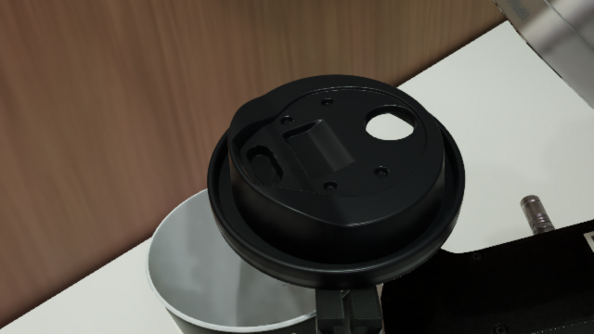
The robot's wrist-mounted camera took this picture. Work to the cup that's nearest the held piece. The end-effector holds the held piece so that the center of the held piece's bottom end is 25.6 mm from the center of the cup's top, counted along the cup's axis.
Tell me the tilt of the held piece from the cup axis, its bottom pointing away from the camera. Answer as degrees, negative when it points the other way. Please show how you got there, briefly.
If it were straight, the held piece would be seen about 54° from end-on
It's seen about 41° from end-on
Its top leans 54 - 41 = 13° towards the camera, so its bottom points away from the camera
=> 13

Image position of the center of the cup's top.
(258, 238)

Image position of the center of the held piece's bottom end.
(333, 180)

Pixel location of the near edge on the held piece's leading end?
(353, 289)

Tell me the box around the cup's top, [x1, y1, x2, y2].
[144, 173, 371, 329]

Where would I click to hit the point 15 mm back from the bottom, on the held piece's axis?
(333, 151)

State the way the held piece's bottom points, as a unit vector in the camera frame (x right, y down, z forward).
[0.07, 0.68, 0.73]

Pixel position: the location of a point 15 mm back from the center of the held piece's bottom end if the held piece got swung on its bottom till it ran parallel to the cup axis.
(332, 145)

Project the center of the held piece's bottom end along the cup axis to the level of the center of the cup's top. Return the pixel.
(336, 233)
